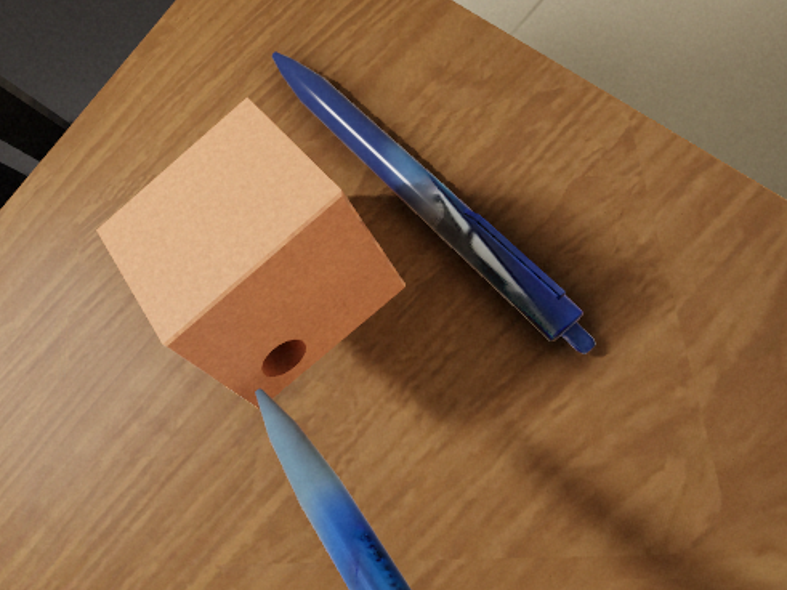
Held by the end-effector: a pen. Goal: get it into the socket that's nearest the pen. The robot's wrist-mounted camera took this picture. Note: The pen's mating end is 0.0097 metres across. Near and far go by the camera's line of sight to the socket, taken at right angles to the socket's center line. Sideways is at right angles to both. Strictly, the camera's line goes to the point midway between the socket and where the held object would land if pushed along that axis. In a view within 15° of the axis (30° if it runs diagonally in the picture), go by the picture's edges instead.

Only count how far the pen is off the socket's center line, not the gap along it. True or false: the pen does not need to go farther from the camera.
True

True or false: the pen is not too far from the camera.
False

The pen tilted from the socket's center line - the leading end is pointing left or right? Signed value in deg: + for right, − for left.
+2

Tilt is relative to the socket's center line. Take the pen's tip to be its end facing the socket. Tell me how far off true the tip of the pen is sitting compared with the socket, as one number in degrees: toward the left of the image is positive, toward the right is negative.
-2°

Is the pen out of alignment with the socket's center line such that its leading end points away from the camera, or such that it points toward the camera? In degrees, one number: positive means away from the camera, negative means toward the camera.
+7

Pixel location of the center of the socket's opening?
(284, 358)

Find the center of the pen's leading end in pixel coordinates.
(259, 391)

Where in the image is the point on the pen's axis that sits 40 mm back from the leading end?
(346, 535)

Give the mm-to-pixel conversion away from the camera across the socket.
2.2

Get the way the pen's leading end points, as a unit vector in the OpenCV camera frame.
[-0.39, -0.55, 0.74]

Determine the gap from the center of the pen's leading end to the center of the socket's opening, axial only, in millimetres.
3 mm

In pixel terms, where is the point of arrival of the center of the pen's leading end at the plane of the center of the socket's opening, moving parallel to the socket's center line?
(253, 383)

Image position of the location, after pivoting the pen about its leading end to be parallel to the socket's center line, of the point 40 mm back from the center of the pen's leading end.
(357, 539)
